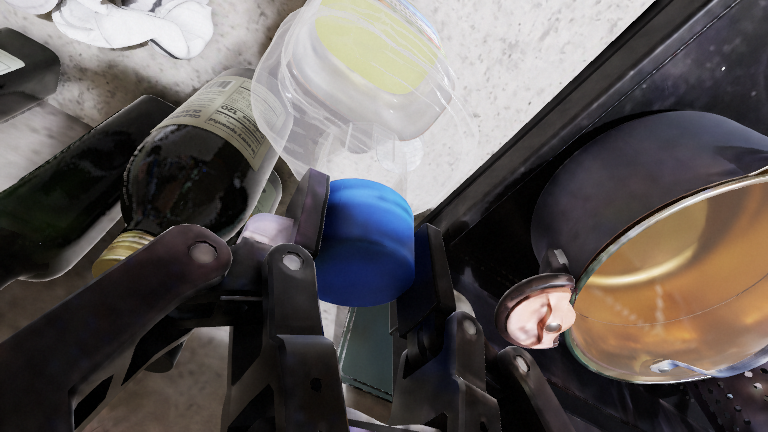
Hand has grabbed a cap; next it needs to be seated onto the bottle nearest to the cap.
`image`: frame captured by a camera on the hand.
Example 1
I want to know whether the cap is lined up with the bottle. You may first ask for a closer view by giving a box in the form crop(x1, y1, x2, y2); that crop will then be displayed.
crop(220, 150, 420, 350)
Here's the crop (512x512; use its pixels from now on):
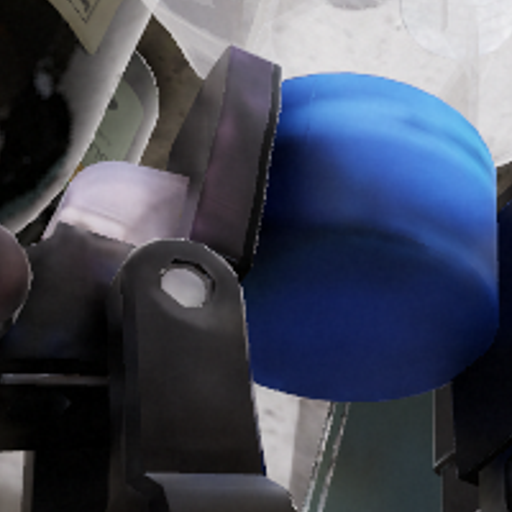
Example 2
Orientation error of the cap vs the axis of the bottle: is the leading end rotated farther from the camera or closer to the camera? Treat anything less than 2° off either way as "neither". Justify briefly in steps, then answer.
Leading end at (353, 174)
20 mm back along its center line: (339, 285)
If it were straight, that would be at (341, 267)
The difference has a component of 20.6 px farther from the camera
At about 5.53 px/mm, that's 20.6 / 5.53 = 3.7 mm
Its back end leans asin(3.7 / 20) = 11° that way, so its leading end points closer to the camera
Answer: closer
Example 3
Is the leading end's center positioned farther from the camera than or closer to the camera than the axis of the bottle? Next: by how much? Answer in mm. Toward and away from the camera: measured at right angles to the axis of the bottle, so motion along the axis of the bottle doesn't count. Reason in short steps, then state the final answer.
Leading end at (353, 174), bottle at (359, 102)
Gap along the axis ≈ 7.3 mm
Pushed straight on, it lands at (356, 145)
Its miss has a component of 42.4 px farther from the camera
Scale that way ≈ 5.47 px/mm
Offset = 42.4 / 5.47 = 7.8 mm
Answer: 7.8 mm farther
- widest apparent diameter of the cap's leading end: 288 px
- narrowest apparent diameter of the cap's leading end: 191 px
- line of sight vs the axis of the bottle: 34°
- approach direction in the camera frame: [0.02, -0.60, 0.80]
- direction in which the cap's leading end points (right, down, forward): [0.05, -0.74, 0.67]
